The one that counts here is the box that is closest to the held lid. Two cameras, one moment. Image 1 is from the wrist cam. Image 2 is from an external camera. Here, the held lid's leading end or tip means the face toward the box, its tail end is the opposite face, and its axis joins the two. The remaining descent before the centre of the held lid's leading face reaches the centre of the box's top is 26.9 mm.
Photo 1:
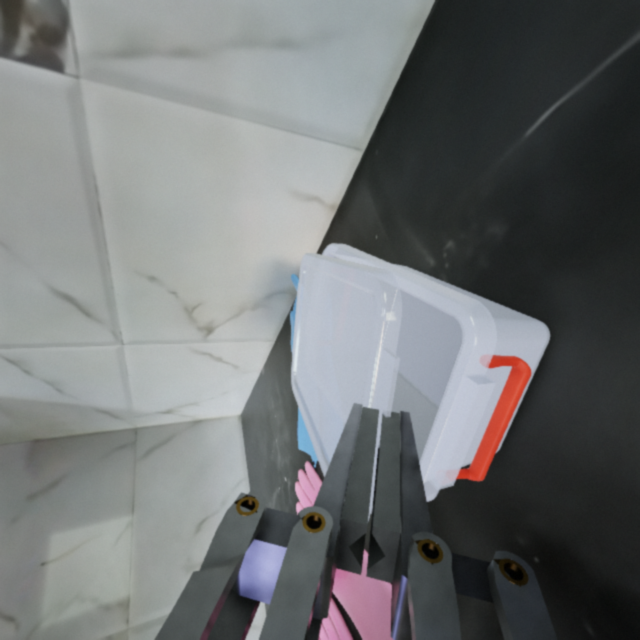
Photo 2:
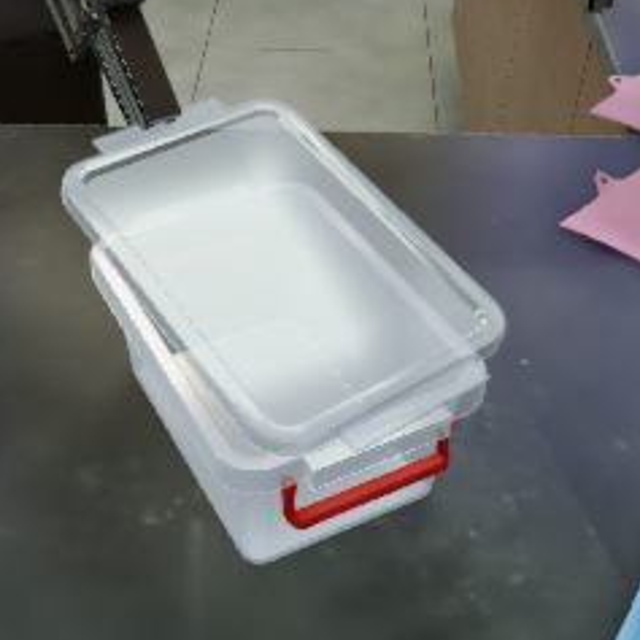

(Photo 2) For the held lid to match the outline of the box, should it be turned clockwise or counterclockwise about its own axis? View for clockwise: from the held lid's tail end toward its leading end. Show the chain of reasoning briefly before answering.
Across its leading end, its midline runs from (147, 314) to (386, 208)
Matched to the box, that would run from (137, 298) to (397, 221)
So it's rolled about 8° counterclockwise
Answer: clockwise

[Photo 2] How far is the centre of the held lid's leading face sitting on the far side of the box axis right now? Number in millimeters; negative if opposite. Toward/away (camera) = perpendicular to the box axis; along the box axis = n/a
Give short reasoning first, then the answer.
Photo 2: leading end at (273, 258), box at (272, 303)
Photo 1: leading end at (328, 353), box at (357, 349)
Let g be the gap along the axis, d the offset away from photo 2's camera, and s the offset to the right in photo 2
s ≈ 0.5 mm
In photo 2 it looks 22.1 mm out along the axis: 0.76 g + 0.65 d = 22.1
In photo 1 it looks 22.4 mm out along the axis: 0.85 g - 0.3 d + 0.44 s = 22.4
Solving: g = 27.0 mm, d = 2.5 mm
Answer: 2.5

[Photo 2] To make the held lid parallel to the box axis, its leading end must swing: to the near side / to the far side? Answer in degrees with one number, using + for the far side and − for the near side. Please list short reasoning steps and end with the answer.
Leading end at (273, 258)
10 mm back along its center line: (276, 244)
If it were straight, that would be at (273, 242)
The difference has a component of 1.8 px to the near side
At about 1.24 px/mm, that's 1.8 / 1.24 = 1.5 mm
Its tail end leans asin(1.5 / 10) = 9° that way, so its leading end points to the far side
Answer: -9
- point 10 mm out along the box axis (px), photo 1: (347, 350)
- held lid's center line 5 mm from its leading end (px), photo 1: (322, 353)
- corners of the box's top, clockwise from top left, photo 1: (319, 238), (503, 321), (420, 532), (299, 361)
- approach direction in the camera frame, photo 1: [0.90, 0.00, 0.43]
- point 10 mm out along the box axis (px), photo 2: (272, 287)
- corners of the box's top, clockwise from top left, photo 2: (74, 231), (294, 166), (517, 390), (241, 500)
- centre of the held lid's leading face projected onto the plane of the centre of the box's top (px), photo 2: (273, 300)
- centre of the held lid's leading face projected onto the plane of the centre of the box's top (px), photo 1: (358, 352)

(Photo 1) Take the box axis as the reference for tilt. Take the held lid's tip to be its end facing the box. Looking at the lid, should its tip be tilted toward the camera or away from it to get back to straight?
away

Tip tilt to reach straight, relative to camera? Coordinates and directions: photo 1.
10° away from the camera.
